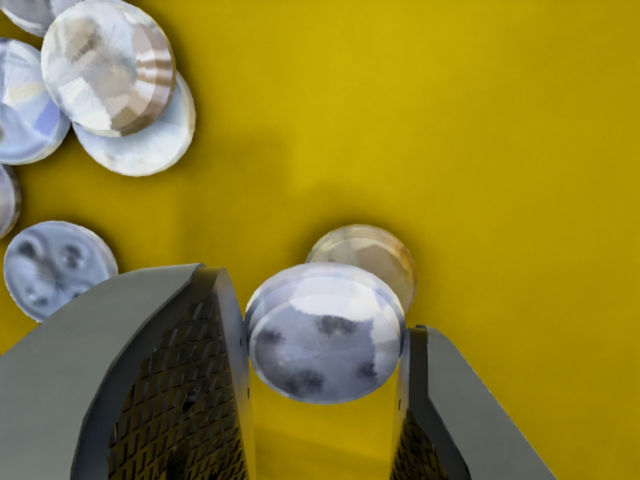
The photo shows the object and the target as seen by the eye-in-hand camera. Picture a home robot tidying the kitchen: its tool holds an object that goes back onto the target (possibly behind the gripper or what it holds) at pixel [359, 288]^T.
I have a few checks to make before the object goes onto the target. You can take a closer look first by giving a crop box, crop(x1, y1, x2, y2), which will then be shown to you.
crop(180, 90, 550, 460)
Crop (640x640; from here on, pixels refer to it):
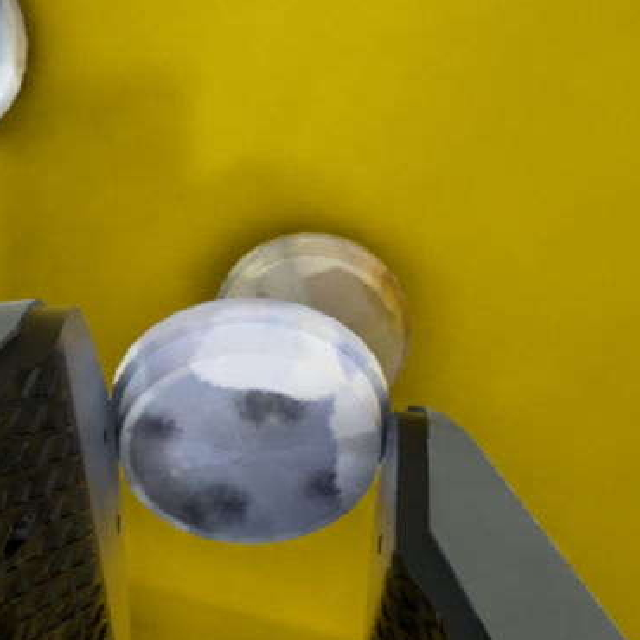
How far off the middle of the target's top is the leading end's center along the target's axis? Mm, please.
28 mm
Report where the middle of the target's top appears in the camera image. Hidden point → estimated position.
(309, 343)
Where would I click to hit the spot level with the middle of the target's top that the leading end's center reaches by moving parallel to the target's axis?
(266, 308)
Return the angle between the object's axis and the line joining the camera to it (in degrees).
42
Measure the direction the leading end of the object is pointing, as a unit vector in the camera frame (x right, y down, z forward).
[0.01, -0.54, 0.84]
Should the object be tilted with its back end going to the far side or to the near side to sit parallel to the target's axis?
Near side
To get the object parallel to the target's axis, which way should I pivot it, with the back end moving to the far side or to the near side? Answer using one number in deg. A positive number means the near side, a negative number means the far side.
16
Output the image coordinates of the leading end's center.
(249, 406)
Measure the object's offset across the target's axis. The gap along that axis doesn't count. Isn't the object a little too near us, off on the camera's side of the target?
Yes
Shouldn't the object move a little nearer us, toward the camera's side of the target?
No
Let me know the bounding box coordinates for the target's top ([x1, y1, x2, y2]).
[218, 255, 403, 428]
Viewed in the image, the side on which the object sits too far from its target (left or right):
Left
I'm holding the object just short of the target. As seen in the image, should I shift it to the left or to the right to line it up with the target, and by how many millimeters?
To the right, 6 mm
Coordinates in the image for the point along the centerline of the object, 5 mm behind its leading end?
(249, 444)
